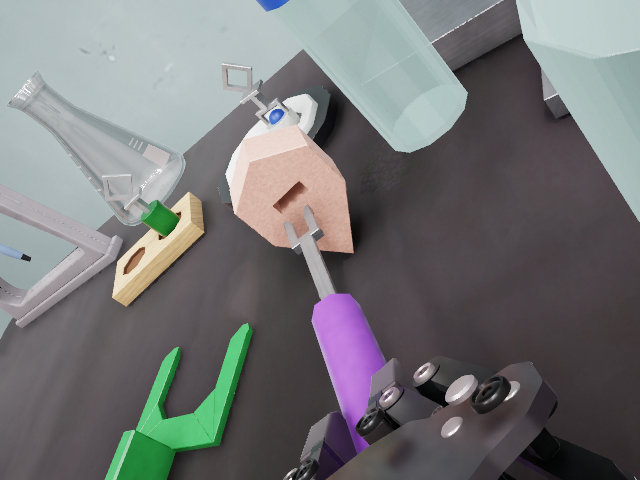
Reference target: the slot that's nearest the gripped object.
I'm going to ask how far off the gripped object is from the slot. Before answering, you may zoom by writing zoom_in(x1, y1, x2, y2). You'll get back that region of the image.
zoom_in(220, 170, 350, 300)
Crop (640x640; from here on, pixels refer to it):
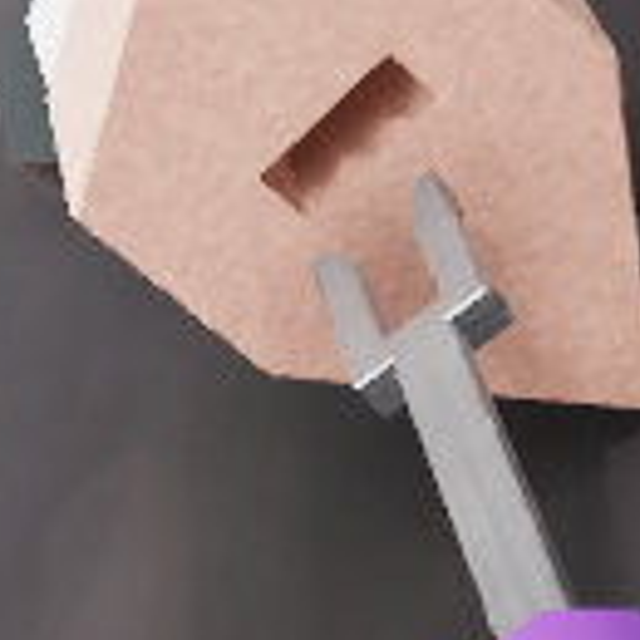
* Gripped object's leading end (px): (383, 228)

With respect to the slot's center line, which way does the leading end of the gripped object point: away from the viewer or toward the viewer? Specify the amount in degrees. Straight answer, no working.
0°

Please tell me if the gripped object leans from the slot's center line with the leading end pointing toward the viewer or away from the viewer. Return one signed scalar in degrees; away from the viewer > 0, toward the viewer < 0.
0

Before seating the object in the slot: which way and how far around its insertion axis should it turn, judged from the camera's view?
counterclockwise 6°

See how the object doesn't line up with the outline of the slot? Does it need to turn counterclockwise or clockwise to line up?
counterclockwise

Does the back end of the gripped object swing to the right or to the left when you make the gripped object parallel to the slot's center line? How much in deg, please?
0°
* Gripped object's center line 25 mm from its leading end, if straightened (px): (439, 370)

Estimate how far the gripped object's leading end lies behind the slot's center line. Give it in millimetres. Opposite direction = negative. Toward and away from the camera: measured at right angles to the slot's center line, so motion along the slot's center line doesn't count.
8

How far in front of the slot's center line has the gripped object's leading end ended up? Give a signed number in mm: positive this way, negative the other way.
-8
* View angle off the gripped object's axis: 30°

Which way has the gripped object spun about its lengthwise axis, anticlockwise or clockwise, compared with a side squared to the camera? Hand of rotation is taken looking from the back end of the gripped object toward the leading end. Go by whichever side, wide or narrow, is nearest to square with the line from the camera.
Anticlockwise
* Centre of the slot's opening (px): (347, 137)
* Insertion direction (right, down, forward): [-0.22, -0.50, 0.84]
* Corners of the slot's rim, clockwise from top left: (257, 177), (388, 52), (437, 96), (306, 219)
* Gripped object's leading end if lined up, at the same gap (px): (353, 151)
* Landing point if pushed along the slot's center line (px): (377, 213)
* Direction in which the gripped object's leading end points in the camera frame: [-0.22, -0.51, 0.83]
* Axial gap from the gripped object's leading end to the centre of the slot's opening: 3 mm
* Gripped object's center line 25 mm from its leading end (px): (440, 372)
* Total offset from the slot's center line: 8 mm
